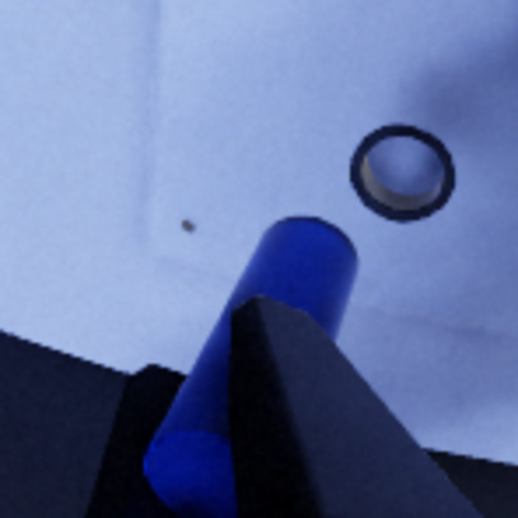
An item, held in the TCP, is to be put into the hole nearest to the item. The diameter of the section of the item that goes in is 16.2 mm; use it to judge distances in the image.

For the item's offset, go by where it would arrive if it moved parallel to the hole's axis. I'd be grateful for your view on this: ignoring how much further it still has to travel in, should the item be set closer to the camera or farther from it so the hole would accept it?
farther
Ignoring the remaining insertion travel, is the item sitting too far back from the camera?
No.
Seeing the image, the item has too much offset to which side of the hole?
The left
